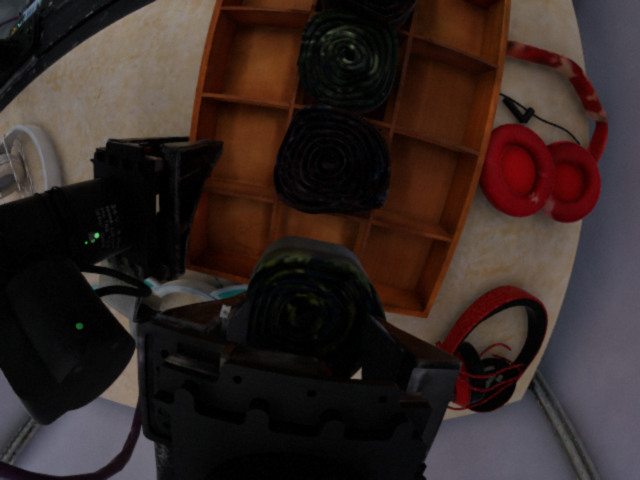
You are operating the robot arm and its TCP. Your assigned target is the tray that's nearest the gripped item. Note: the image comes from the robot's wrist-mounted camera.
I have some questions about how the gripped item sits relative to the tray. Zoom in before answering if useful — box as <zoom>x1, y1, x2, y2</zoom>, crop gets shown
<zoom>180, 180, 410, 410</zoom>
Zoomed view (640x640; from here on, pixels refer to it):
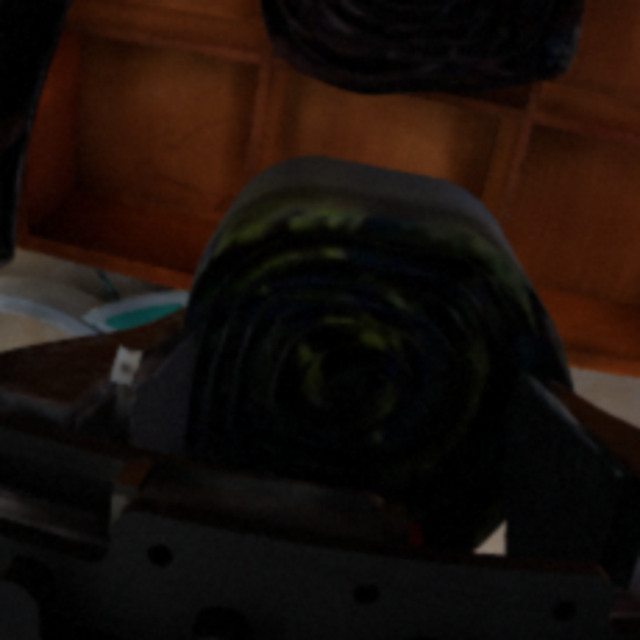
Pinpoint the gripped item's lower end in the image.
(359, 306)
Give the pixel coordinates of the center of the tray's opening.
(373, 209)
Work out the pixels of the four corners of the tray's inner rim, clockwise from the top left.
(270, 67), (523, 118), (464, 333), (240, 288)
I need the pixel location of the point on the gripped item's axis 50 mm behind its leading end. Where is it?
(357, 391)
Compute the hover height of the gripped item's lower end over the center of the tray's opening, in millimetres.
53 mm
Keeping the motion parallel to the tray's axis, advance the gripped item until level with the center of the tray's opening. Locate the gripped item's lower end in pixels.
(374, 222)
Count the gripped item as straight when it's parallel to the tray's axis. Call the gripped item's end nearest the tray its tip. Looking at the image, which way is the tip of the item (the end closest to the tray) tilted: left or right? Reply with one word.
left
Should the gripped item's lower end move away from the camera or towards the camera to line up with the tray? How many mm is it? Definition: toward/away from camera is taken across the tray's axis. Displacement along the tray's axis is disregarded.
towards, 5 mm
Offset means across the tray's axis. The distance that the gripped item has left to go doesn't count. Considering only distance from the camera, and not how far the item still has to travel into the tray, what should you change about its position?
Move it closer to the camera
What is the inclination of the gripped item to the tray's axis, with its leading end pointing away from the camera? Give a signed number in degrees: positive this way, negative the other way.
11
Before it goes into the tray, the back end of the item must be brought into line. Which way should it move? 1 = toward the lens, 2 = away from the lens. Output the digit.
2
